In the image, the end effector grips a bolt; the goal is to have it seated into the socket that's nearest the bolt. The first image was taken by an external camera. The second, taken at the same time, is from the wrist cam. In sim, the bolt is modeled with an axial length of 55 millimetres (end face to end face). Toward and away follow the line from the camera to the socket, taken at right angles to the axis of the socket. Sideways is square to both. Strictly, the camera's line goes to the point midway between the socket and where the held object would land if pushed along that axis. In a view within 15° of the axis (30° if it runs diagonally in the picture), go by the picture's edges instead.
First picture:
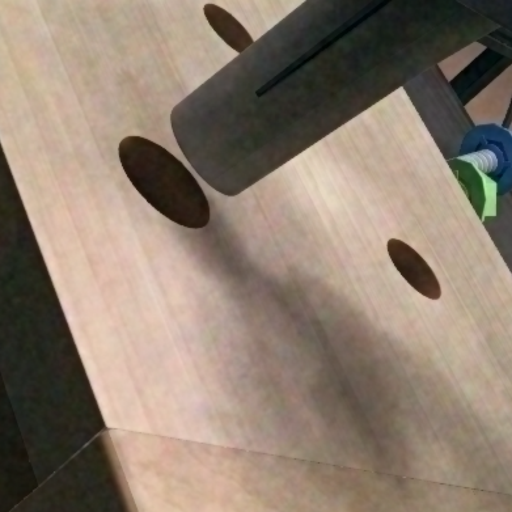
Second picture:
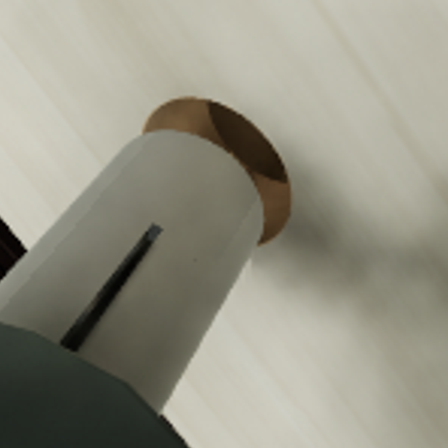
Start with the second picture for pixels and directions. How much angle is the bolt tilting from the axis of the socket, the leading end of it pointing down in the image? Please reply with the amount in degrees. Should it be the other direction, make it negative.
-6
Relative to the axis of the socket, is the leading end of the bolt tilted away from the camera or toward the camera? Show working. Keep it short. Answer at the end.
Leading end at (188, 199)
20 mm back along its center line: (84, 341)
If it were straight, that would be at (52, 333)
The difference has a component of 14.5 px toward the camera
At about 7.48 px/mm, that's 14.5 / 7.48 = 1.9 mm
Its rear end leans asin(1.9 / 20) = 5° that way, so its leading end points away from the camera
Answer: Away
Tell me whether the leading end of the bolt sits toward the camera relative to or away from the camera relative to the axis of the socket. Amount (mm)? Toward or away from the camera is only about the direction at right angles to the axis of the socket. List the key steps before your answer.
The second picture: leading end at (188, 199), socket at (214, 175)
The first picture: leading end at (204, 151), socket at (165, 181)
Let g be the gap along the axis, d the offset away from the second picture's camera, and s the offset downward in the second picture
s ≈ -0.1 mm
In the second picture it looks 3.1 mm out along the axis: 0.71 g + 0.7 d = 3.1
In the first picture it looks 6.5 mm out along the axis: 0.9 g - 0.37 d - 0.21 s = 6.5
Solving: g = 6.4 mm, d = -2.0 mm
Answer: Toward, 2.0 mm
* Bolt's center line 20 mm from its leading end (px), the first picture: (324, 63)
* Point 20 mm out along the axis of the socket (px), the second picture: (89, 298)
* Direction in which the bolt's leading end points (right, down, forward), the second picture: [0.32, -0.61, 0.72]
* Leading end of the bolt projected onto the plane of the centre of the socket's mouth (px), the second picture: (224, 163)
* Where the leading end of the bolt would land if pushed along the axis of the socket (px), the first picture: (174, 182)
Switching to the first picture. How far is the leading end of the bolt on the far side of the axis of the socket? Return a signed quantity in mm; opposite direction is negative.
1.8
